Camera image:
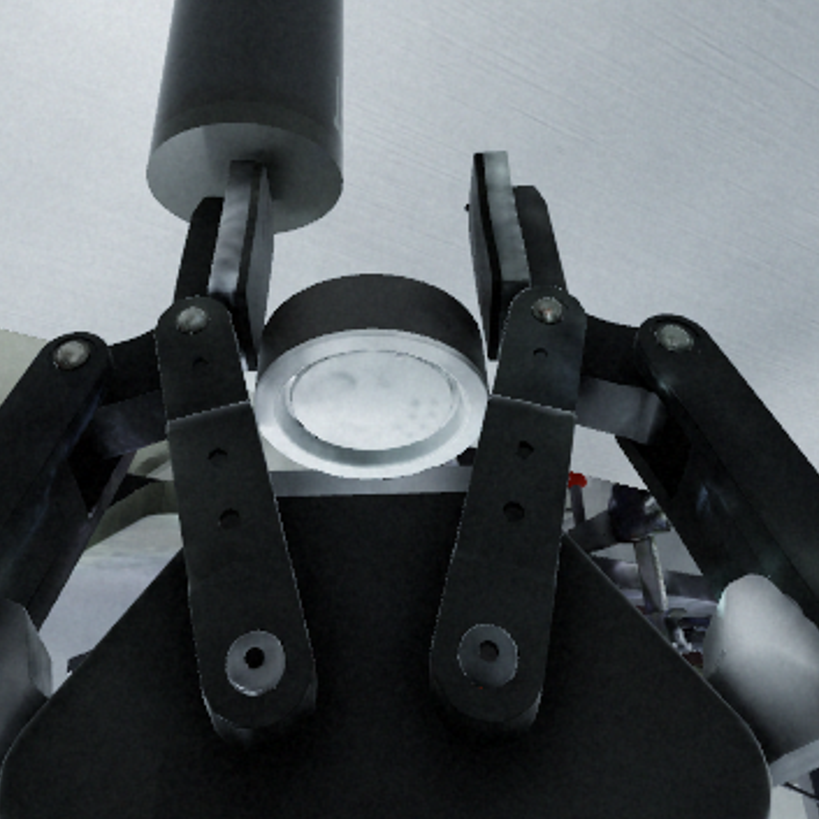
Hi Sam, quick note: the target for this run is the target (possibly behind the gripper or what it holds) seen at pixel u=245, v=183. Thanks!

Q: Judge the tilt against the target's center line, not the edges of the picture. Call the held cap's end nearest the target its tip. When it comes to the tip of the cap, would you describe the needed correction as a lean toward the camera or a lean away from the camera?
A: Toward
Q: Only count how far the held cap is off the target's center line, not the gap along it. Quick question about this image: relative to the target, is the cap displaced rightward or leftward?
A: It's displaced rightward.
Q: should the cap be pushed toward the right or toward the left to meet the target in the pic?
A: toward the left
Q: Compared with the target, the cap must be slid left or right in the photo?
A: Left
